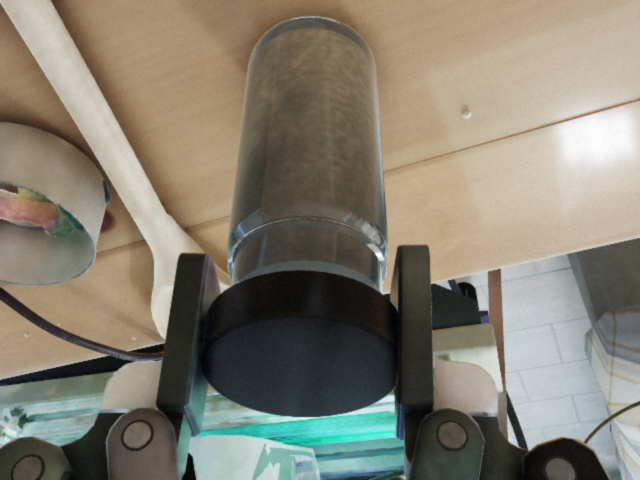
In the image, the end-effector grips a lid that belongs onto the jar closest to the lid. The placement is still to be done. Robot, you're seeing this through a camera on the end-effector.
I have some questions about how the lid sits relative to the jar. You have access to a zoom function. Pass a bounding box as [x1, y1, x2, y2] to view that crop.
[180, 130, 440, 390]
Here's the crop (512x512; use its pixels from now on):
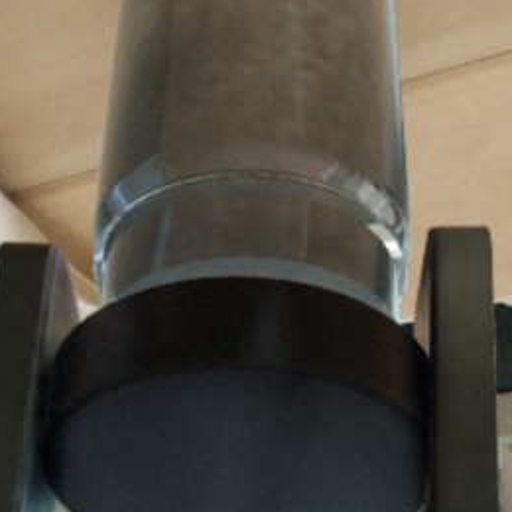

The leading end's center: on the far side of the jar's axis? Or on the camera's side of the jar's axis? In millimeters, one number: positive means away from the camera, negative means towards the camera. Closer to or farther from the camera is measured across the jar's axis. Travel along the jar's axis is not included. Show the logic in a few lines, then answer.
Leading end at (243, 392), jar at (249, 344)
Gap along the axis ≈ 7.8 mm
Pushed straight on, it lands at (245, 334)
Its miss has a component of 10.7 px towards the camera
Scale that way ≈ 4.53 px/mm
Offset = 10.7 / 4.53 = 2.4 mm
So: -2.4

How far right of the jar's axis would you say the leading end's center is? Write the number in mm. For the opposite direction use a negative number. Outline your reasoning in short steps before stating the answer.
Leading end at (243, 392), jar at (249, 344)
Gap along the axis ≈ 7.8 mm
Pushed straight on, it lands at (245, 334)
Its miss has a component of 4.4 px left
Scale that way ≈ 8.53 px/mm
Offset = 4.4 / 8.53 = 0.5 mm
So: -0.5

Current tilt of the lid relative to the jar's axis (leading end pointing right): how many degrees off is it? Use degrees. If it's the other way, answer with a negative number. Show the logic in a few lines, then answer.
Leading end at (243, 392)
10 mm back along its center line: (240, 471)
If it were straight, that would be at (241, 474)
The difference has a component of 0.6 px left
At about 9.27 px/mm, that's 0.6 / 9.27 = 0.1 mm
Its tail end leans asin(0.1 / 10) = 1° that way, so its leading end points right
So: 1

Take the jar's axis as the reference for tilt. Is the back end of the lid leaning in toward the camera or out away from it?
toward

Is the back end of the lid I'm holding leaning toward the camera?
Yes.

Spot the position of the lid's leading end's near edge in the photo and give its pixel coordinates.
(246, 273)

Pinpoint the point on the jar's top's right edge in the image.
(400, 348)

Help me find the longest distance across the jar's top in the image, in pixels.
303

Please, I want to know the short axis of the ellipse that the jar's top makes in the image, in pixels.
160

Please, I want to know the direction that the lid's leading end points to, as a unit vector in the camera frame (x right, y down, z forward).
[0.01, -0.76, 0.65]

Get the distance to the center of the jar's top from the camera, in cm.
15.3 cm
